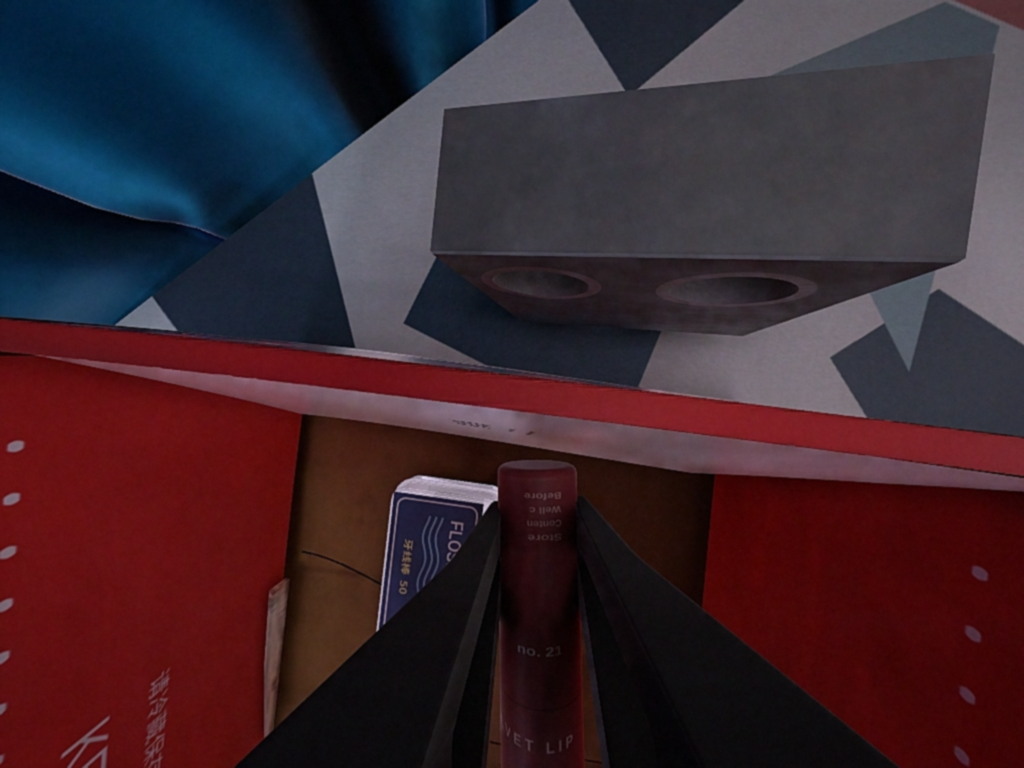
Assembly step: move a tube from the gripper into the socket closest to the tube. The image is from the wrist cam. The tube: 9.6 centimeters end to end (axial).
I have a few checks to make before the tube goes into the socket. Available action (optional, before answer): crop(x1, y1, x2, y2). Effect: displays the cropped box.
crop(310, 158, 920, 768)
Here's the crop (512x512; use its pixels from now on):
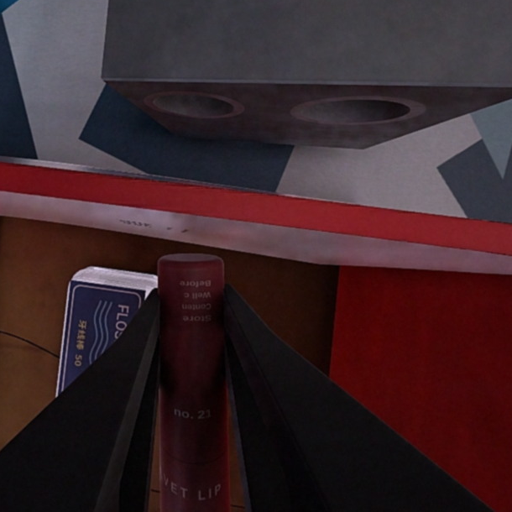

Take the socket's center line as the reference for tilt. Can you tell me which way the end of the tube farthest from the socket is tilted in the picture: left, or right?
Right

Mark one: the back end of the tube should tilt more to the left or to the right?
left

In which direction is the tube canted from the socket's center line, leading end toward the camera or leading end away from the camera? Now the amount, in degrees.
away, 5 deg

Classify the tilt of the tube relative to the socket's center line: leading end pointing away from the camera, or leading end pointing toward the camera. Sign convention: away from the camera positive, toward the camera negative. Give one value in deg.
5

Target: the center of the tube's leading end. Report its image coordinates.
[190, 256]

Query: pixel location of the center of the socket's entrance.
[193, 106]

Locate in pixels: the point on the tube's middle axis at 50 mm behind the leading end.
[193, 409]

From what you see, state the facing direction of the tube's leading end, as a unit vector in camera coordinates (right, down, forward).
[-0.01, -1.00, 0.07]

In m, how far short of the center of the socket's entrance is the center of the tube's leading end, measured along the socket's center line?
0.0511 m

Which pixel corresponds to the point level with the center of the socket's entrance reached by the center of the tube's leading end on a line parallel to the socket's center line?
[206, 107]

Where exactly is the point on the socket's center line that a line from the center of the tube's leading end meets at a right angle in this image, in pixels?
[177, 255]
